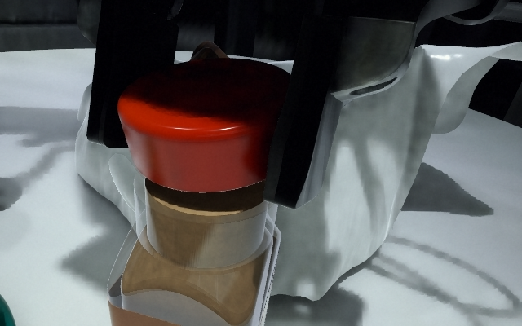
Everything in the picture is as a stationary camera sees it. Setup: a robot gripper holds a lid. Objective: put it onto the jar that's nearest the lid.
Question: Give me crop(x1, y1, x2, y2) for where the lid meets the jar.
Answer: crop(0, 40, 280, 320)
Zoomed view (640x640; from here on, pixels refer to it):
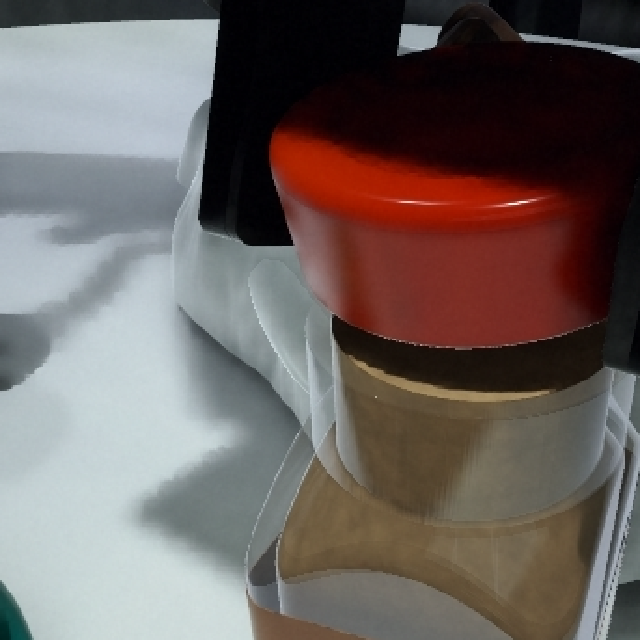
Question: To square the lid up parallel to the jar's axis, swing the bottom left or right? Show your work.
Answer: Bottom at [497, 226]
10 mm back along its center line: [487, 150]
If it were straight, that would be at [502, 145]
The difference has a component of 15.2 px left
At about 9.1 px/mm, that's 15.2 / 9.1 = 1.7 mm
Its tail end leans asin(1.7 / 10) = 10° that way, so its bottom points right
So: left
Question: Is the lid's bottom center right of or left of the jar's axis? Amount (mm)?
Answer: 1.4 mm right
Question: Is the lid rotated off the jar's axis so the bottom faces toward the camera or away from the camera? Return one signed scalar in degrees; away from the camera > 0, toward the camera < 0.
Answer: +8
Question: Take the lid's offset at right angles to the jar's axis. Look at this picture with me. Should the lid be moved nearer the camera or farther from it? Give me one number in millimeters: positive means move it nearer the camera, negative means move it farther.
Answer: +5.9 mm
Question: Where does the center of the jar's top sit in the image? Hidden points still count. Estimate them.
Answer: [479, 315]
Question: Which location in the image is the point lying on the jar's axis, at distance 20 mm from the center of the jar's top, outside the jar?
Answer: [489, 151]
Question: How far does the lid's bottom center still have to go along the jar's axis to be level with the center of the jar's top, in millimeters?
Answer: 8.8 mm
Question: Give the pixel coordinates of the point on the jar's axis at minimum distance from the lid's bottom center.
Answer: [483, 247]
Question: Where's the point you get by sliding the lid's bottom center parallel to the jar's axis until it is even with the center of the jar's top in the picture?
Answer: [493, 291]
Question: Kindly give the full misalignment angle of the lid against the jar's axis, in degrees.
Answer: 12
